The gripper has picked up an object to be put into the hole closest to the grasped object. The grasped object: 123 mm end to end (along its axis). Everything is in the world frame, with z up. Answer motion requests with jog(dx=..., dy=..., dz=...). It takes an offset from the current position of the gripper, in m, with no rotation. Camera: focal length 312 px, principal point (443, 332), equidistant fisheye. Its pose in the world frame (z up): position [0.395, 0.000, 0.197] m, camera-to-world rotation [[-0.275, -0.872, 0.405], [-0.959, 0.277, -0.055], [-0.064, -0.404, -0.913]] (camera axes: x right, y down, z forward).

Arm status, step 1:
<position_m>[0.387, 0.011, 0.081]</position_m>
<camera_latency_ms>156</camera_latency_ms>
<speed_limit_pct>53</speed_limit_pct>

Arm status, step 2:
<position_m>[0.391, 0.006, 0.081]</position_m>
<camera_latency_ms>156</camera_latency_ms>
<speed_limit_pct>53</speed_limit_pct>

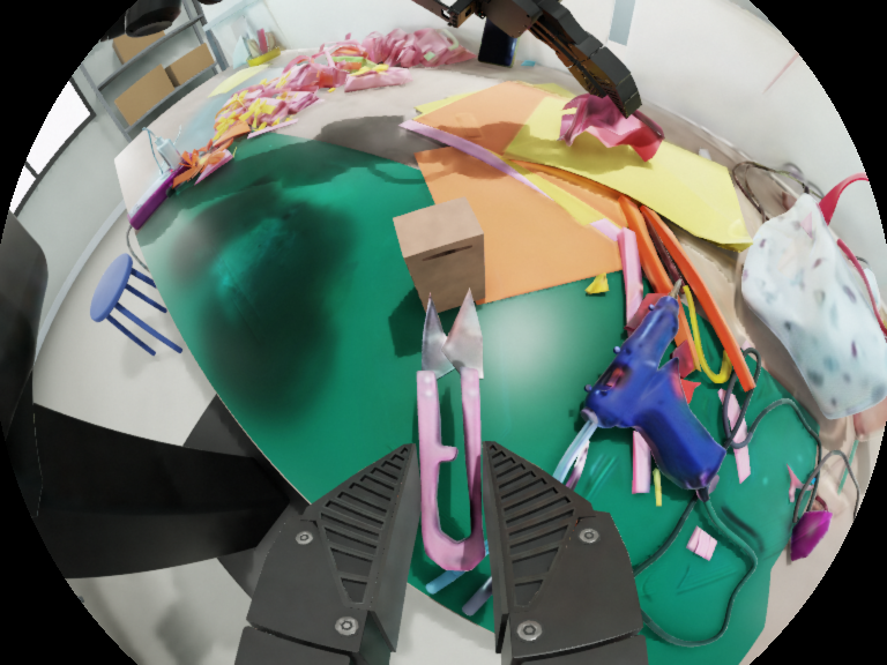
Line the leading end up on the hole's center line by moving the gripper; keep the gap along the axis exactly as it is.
jog(dx=0.000, dy=-0.006, dz=-0.002)

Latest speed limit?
53%

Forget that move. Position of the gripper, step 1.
[0.387, 0.011, 0.081]
